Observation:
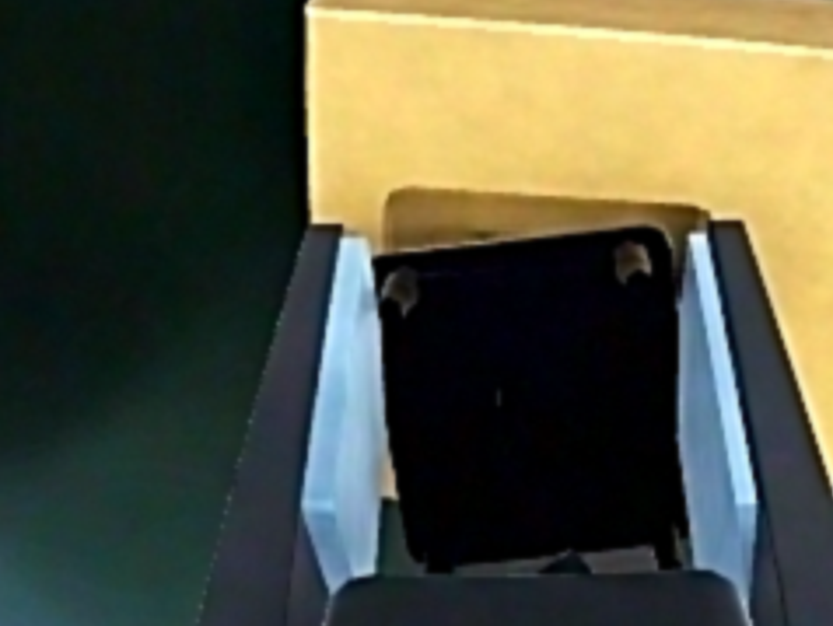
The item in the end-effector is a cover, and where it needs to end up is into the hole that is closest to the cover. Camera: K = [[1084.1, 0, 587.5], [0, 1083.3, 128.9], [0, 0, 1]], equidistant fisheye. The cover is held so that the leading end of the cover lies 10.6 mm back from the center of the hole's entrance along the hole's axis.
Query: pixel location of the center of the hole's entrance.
(537, 338)

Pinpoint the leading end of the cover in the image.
(533, 400)

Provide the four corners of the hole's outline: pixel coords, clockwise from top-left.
(382, 182), (718, 206), (666, 461), (385, 445)

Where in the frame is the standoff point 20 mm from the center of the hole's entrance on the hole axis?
(536, 441)

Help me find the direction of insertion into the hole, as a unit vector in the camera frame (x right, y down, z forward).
[-0.03, -0.48, 0.87]

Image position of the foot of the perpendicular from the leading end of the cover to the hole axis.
(536, 390)

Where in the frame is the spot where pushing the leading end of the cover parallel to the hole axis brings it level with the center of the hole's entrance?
(534, 348)

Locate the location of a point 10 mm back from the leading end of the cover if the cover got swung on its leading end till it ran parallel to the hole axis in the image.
(532, 454)

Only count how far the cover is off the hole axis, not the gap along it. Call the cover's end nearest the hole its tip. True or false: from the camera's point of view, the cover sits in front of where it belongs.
False

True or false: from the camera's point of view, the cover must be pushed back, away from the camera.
False

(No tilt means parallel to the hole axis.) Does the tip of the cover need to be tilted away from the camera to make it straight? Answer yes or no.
no

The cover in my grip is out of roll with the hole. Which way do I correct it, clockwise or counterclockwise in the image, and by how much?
Clockwise, by 11°.

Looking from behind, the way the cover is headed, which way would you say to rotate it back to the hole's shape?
Clockwise.

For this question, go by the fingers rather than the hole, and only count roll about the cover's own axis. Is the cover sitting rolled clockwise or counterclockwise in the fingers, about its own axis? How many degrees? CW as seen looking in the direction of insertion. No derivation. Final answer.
6° counterclockwise

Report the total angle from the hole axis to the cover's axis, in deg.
25
